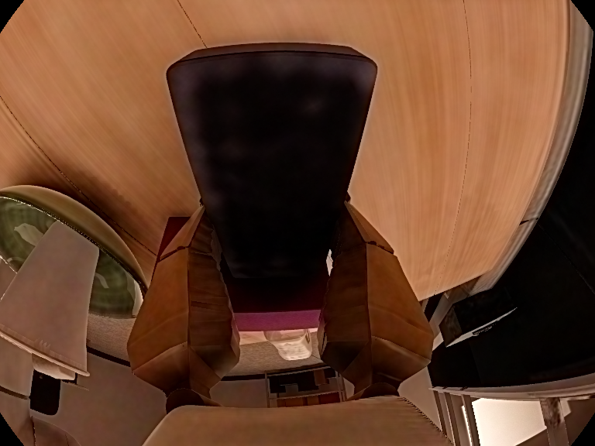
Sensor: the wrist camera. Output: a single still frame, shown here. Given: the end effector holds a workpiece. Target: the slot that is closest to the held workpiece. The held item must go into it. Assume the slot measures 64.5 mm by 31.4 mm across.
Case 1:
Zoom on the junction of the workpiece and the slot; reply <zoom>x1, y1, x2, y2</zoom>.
<zoom>50, 30, 380, 360</zoom>
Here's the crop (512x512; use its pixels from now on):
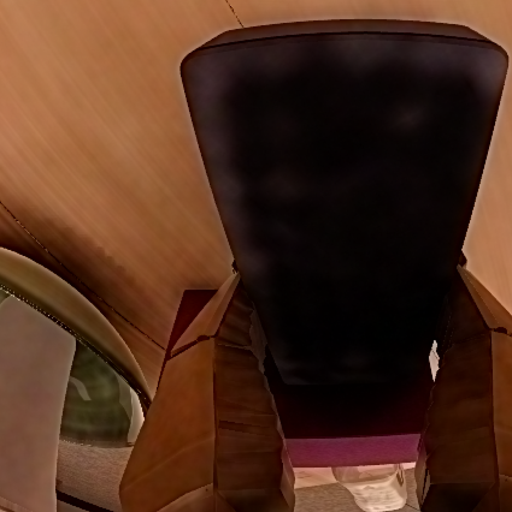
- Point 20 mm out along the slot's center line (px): [267, 336]
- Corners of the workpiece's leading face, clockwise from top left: [290, 335], [411, 330], [419, 381], [287, 386]
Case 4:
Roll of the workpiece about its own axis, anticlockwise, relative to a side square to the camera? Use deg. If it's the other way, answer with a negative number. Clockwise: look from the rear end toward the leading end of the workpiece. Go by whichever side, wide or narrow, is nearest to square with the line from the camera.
-1
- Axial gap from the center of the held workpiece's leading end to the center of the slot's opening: 4.3 mm
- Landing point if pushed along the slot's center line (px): [352, 363]
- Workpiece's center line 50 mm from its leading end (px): [348, 278]
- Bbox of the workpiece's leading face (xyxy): [287, 330, 419, 386]
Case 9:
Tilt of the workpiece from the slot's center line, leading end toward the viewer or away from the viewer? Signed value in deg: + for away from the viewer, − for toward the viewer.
+1
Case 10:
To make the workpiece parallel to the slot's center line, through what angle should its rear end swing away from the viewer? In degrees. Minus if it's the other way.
+1
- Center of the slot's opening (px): [274, 363]
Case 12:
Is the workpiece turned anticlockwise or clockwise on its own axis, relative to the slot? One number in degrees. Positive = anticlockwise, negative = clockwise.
-1
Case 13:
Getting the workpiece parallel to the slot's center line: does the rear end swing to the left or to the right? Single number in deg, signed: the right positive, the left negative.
+4
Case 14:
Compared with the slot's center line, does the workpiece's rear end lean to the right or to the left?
Left
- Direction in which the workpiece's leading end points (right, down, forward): [-0.04, 0.65, 0.76]
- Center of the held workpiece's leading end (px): [352, 358]
